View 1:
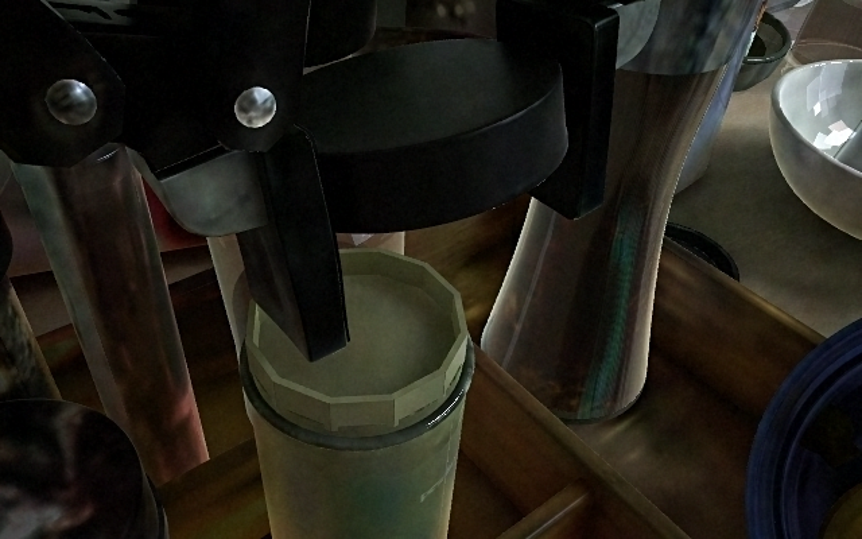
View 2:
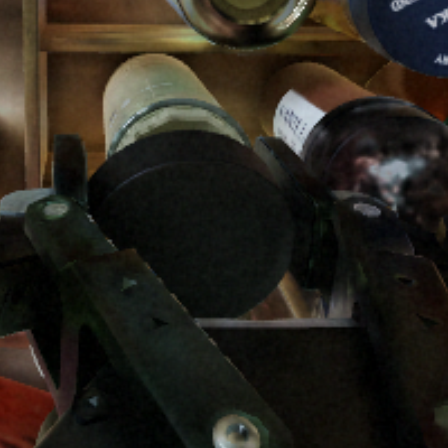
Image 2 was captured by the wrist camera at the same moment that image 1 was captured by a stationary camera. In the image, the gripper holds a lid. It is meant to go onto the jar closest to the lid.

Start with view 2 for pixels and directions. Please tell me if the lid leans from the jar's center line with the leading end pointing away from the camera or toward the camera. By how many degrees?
Toward, 15°

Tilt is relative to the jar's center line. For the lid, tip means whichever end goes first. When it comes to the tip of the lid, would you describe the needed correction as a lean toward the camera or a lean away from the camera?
Away

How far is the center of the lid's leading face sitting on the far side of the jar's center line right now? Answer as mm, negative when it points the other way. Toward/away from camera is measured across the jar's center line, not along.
-9

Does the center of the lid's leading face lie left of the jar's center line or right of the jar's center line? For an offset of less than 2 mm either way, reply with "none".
Left

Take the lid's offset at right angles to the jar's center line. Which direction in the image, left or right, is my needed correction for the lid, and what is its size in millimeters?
Right, 5 mm
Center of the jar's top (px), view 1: (357, 316)
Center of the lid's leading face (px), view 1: (415, 157)
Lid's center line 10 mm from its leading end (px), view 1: (404, 99)
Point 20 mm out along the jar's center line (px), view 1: (356, 238)
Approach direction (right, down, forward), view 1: [-0.05, 0.75, 0.65]
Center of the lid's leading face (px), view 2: (177, 217)
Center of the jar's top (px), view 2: (184, 183)
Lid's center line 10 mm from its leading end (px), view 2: (186, 246)
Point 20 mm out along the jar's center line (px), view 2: (195, 211)
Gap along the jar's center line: 38 mm
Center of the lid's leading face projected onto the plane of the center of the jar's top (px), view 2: (160, 163)
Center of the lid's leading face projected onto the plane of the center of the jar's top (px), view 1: (407, 319)

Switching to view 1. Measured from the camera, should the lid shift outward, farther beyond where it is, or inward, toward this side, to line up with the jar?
Outward
